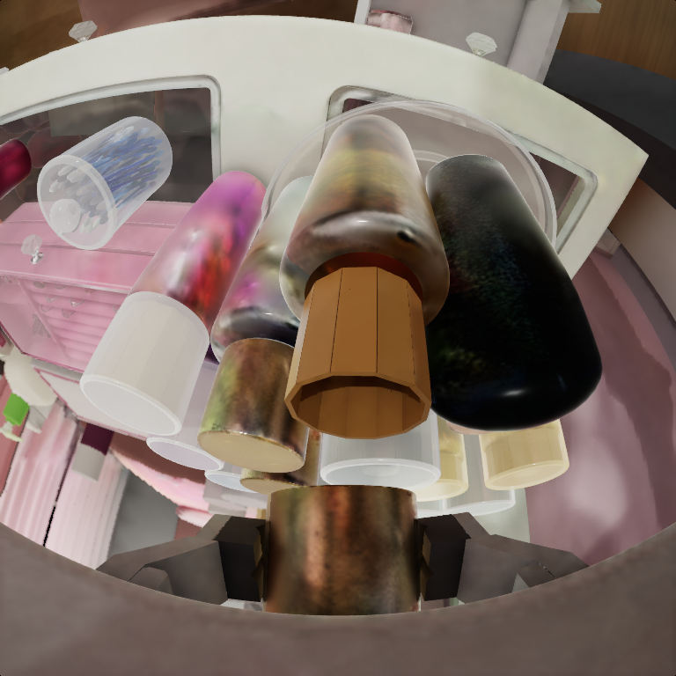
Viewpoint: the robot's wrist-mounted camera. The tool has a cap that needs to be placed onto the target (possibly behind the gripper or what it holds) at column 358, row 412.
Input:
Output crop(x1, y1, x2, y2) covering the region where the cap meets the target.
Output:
crop(190, 270, 580, 660)
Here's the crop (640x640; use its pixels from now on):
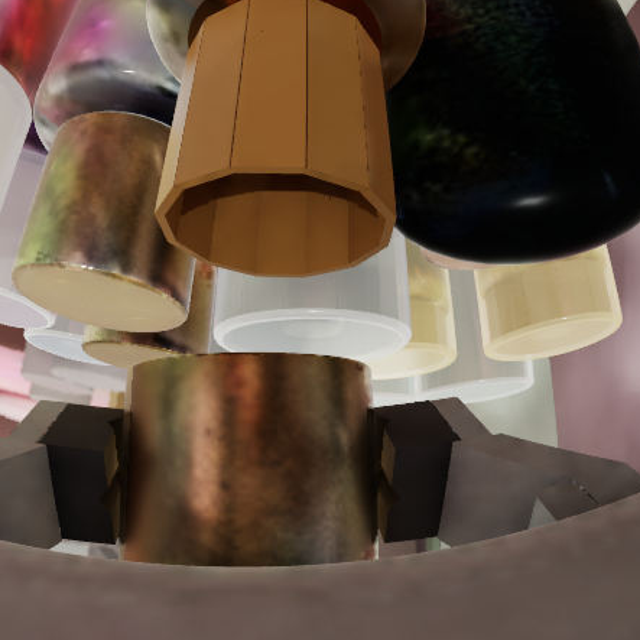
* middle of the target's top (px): (275, 233)
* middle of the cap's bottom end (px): (249, 377)
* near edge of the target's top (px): (281, 165)
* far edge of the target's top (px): (271, 278)
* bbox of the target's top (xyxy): [155, 167, 394, 278]
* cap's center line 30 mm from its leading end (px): (249, 554)
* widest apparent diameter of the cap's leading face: 244 px
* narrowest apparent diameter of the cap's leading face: 44 px
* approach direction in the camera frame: [0.07, -0.77, 0.64]
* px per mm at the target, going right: 7.1

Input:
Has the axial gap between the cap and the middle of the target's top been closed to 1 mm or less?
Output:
no
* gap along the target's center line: 17 mm
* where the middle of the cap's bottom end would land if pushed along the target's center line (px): (255, 287)
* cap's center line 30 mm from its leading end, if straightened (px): (235, 554)

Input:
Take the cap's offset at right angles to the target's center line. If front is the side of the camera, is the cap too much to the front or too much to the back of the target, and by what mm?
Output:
Too much to the back, 22 mm.

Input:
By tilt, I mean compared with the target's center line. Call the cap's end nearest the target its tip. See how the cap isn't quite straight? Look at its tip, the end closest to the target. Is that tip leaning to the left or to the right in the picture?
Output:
Left

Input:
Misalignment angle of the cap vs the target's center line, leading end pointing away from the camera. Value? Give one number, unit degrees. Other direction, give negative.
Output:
-1
